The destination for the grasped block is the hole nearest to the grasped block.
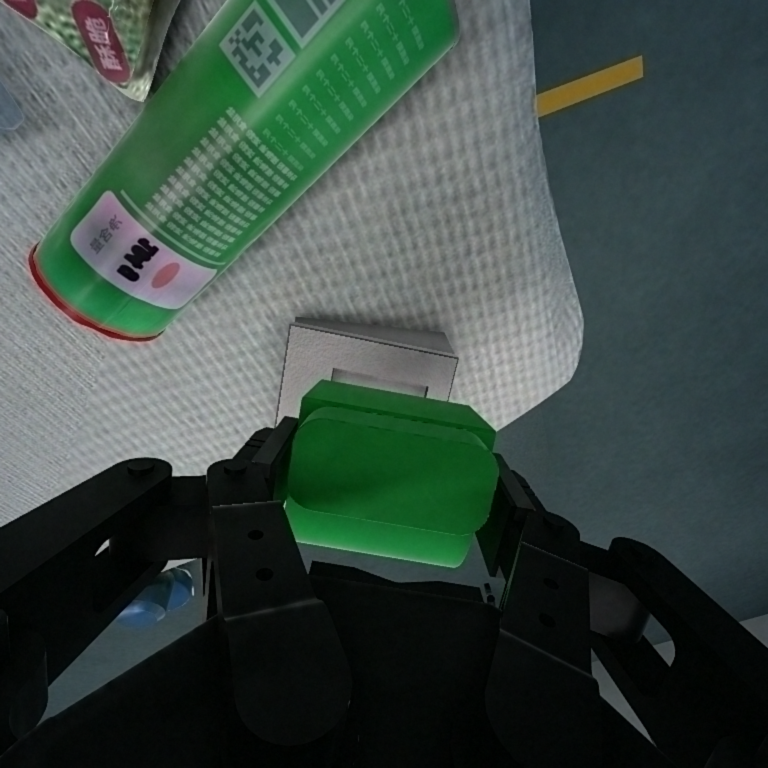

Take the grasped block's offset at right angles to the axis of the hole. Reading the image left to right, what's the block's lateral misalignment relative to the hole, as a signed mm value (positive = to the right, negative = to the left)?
+6.7 mm

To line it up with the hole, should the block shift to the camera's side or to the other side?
the other side

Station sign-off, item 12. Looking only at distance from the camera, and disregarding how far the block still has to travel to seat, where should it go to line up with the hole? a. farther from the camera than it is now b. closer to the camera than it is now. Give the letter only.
a

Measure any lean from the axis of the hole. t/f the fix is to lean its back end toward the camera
false
